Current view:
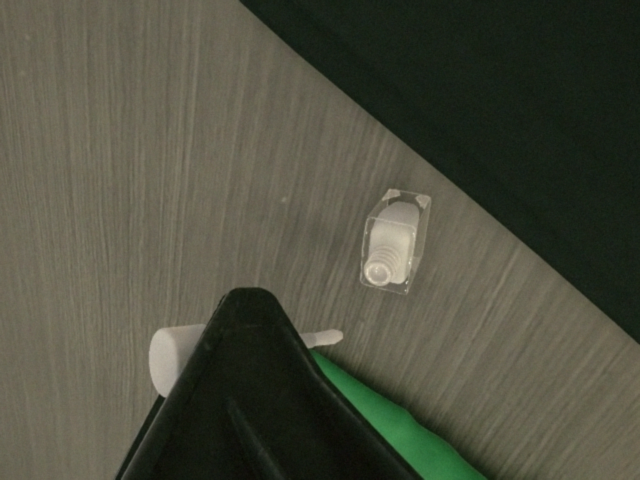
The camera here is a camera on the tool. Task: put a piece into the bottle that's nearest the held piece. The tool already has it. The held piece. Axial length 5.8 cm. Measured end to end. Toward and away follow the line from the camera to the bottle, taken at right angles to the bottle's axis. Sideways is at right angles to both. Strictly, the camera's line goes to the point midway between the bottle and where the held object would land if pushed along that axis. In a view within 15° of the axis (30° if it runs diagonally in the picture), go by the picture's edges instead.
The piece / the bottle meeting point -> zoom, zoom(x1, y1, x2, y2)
zoom(230, 190, 440, 400)
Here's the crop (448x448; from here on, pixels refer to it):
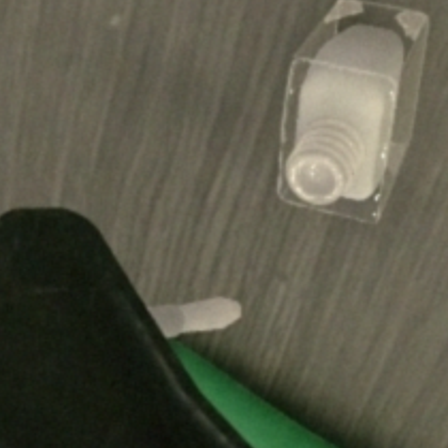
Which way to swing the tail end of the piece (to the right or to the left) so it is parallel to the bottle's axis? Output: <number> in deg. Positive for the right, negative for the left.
+34
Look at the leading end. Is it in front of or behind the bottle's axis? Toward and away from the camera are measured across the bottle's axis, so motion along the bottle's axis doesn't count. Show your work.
Leading end at [236, 310], bottle at [314, 180]
Gap along the axis ≈ 39.5 mm
Pushed straight in, it lands at [314, 172]
Its miss has a component of 7.6 px toward the viewer
Scale that way ≈ 4.7 px/mm
Offset = 7.6 / 4.7 = 1.6 mm
=> In front
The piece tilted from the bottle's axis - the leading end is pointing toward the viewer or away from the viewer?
Away
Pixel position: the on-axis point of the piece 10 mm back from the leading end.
[184, 318]
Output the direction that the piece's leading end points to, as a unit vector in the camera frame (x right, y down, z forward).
[0.75, 0.01, 0.67]
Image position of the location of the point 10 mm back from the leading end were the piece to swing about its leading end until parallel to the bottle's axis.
[211, 354]
